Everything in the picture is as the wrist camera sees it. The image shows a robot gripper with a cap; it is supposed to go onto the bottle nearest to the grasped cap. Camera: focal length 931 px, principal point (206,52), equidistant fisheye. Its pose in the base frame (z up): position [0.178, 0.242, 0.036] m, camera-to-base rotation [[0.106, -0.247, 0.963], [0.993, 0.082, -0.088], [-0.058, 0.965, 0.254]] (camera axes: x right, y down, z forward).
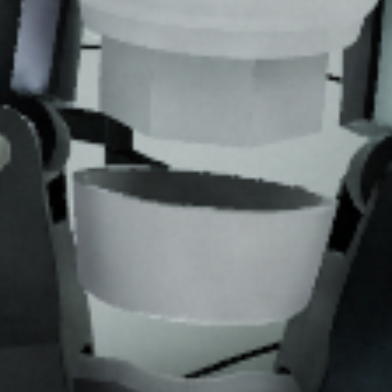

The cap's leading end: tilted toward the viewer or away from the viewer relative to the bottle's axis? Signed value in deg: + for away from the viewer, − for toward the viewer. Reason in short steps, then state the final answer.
Leading end at (204,187)
10 mm back along its center line: (196,266)
If it were straight, that would be at (199,259)
The difference has a component of 9.3 px toward the viewer
At about 3.67 px/mm, that's 9.3 / 3.67 = 2.5 mm
Its rear end leans asin(2.5 / 10) = 14° that way, so its leading end points away from the viewer
Answer: 14
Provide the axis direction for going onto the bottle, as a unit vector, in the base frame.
[0.00, 0.00, -1.00]
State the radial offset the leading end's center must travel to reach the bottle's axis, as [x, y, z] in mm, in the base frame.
[1.6, 0.4, 0.0]
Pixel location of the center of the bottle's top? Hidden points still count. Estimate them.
(214,107)
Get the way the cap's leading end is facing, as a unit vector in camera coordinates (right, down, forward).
[0.10, -1.00, 0.00]
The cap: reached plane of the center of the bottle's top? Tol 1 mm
No
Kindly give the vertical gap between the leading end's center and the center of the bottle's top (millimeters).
10.0 mm
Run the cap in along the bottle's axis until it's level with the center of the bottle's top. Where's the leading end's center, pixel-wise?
(209,110)
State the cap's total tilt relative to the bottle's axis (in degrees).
15°
